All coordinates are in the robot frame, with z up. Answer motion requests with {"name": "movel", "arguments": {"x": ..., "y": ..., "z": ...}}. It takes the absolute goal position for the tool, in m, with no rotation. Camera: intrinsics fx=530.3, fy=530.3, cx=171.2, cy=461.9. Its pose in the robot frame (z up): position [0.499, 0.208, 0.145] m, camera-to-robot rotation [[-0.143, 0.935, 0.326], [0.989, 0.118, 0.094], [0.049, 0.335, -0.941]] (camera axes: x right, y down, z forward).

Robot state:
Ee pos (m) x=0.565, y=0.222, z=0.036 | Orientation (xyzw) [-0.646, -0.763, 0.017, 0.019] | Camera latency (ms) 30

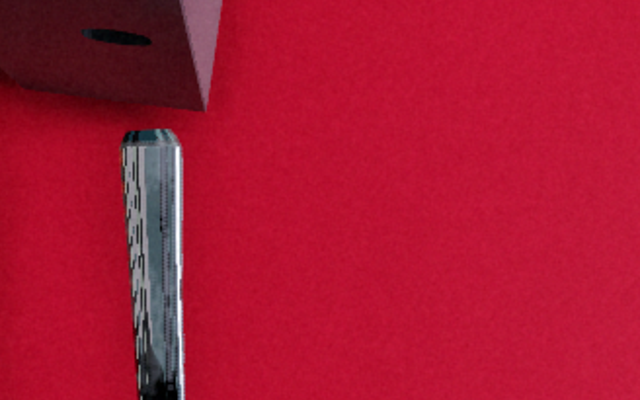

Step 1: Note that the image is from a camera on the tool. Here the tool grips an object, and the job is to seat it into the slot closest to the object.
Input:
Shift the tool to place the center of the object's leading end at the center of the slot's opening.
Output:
{"name": "movel", "arguments": {"x": 0.553, "y": 0.215, "z": 0.034}}
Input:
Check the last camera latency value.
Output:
30 ms
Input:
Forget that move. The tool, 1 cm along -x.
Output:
{"name": "movel", "arguments": {"x": 0.555, "y": 0.222, "z": 0.036}}
